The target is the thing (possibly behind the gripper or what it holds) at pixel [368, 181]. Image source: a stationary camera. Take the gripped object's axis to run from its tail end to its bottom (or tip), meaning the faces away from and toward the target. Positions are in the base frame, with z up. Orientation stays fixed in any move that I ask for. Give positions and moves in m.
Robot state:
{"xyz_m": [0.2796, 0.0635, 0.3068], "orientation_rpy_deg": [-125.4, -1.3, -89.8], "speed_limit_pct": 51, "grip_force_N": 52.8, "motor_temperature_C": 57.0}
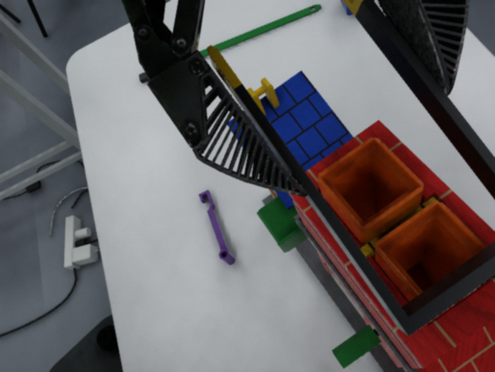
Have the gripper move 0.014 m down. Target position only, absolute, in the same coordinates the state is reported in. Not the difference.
[0.2796, 0.0635, 0.2928]
